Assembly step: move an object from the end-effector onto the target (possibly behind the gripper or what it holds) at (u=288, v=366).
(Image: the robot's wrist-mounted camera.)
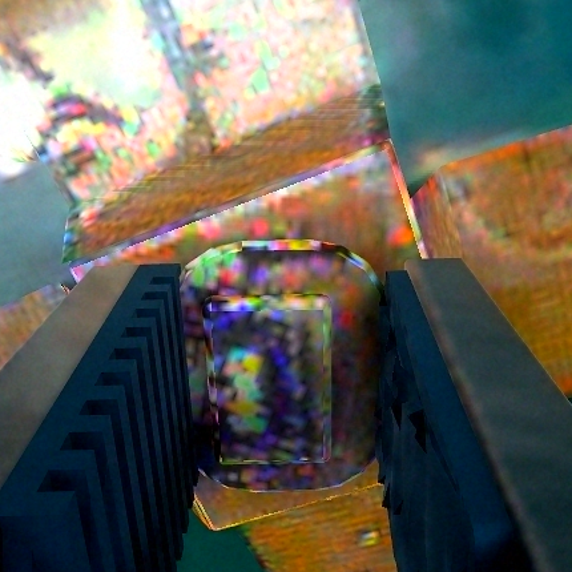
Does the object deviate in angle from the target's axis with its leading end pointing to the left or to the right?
Left

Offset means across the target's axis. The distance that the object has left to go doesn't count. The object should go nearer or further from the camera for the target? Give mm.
Further, 9.9 mm.
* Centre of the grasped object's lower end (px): (280, 373)
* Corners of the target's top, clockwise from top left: (59, 263), (393, 134), (494, 458), (211, 537)
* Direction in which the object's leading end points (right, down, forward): [-0.01, -0.44, 0.90]
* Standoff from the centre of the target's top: 21.9 mm
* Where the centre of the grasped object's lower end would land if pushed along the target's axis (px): (292, 299)
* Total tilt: 3 degrees
